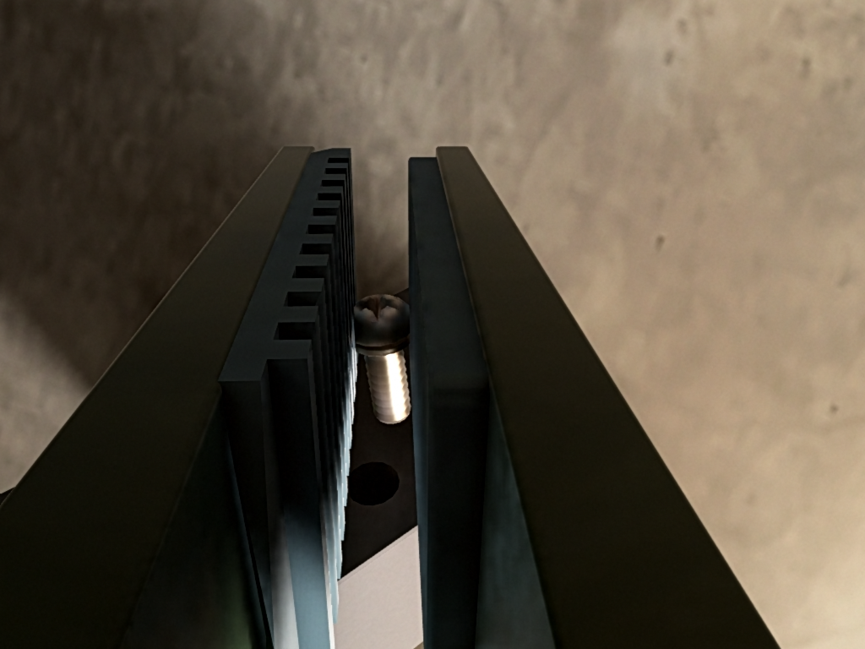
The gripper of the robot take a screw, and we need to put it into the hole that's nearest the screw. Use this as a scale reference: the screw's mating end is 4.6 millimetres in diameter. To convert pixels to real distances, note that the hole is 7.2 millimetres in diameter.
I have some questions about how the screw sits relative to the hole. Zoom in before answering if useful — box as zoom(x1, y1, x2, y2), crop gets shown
zoom(260, 290, 550, 580)
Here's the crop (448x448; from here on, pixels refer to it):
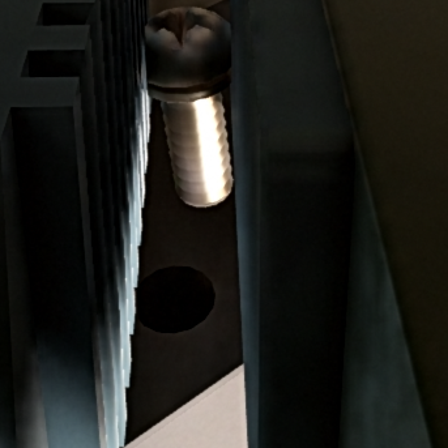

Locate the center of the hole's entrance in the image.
(174, 298)

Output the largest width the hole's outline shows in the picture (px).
84 px

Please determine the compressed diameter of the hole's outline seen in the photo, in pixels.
66 px

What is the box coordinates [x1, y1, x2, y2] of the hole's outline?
[132, 265, 215, 333]

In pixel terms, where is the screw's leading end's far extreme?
(201, 168)

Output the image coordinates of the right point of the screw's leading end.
(233, 183)

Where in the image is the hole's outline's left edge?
(132, 305)

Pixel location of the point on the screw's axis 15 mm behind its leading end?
(182, 37)

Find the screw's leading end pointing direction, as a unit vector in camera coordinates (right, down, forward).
[0.08, 0.80, 0.60]

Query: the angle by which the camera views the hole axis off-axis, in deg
38°

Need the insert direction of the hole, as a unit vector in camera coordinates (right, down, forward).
[0.06, 0.77, 0.64]

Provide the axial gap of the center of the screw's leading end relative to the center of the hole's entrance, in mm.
12.8 mm

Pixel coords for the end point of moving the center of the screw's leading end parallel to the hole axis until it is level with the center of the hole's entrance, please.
(218, 288)

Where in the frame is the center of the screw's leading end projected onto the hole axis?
(156, 198)

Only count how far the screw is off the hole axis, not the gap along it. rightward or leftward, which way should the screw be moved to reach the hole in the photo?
leftward

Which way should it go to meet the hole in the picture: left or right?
Left

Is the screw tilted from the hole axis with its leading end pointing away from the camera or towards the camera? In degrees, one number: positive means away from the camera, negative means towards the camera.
-3

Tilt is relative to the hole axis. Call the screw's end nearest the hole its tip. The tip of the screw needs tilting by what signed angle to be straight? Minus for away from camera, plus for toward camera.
-3°
